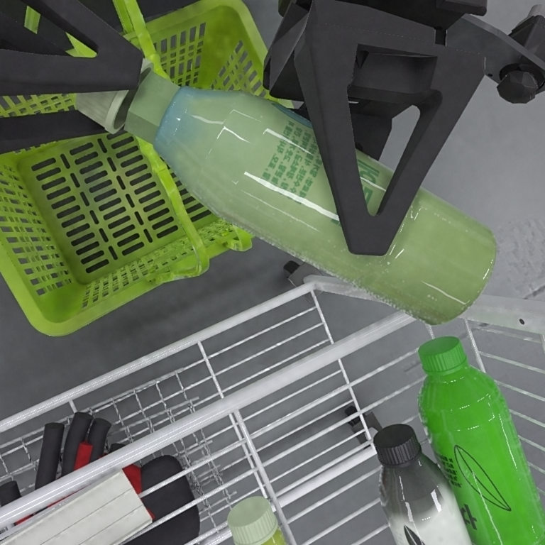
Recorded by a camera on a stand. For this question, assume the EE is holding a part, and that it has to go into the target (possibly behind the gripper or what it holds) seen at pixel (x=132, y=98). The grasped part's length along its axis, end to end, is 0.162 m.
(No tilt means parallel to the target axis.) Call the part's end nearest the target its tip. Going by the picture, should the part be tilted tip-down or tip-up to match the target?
tip-up
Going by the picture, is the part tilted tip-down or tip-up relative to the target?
tip-down
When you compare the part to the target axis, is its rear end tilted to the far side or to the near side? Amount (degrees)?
Near side, 1°
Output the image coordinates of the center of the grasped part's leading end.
(139, 101)
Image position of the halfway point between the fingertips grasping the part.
(343, 256)
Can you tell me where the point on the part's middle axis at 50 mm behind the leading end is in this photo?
(249, 162)
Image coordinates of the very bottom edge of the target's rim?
(114, 129)
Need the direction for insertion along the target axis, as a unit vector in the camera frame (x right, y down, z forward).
[-0.83, -0.51, -0.24]
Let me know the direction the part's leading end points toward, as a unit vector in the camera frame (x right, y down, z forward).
[-0.87, -0.44, -0.21]
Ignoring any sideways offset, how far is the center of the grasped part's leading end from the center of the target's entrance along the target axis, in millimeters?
3 mm
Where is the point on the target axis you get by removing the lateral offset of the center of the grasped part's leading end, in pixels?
(138, 102)
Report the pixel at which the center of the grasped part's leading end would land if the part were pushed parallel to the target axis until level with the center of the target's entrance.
(132, 97)
